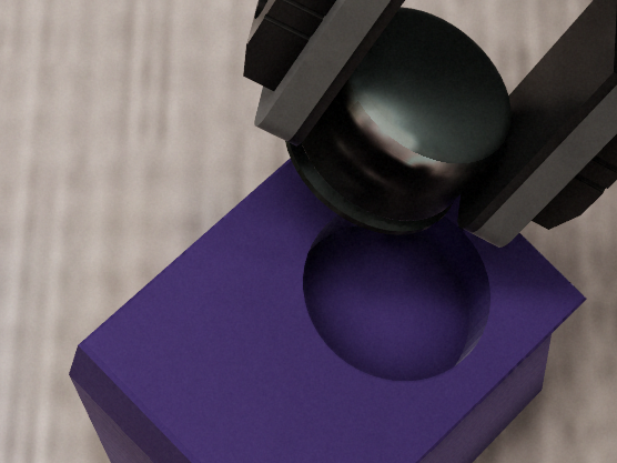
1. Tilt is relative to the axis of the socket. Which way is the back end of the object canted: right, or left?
It's canted right.

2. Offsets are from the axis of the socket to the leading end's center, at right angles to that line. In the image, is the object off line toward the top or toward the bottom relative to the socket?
Toward the top

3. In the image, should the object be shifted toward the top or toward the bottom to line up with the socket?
Toward the bottom

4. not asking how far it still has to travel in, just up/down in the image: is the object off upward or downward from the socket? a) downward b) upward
b

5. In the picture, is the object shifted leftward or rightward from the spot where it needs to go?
It's shifted leftward.

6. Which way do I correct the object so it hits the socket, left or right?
right

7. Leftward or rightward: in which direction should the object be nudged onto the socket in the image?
Rightward

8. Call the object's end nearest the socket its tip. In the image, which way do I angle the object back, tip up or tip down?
Tip up

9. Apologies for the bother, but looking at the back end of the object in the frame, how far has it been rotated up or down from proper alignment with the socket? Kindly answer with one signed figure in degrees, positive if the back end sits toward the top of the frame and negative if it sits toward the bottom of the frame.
+11.7°
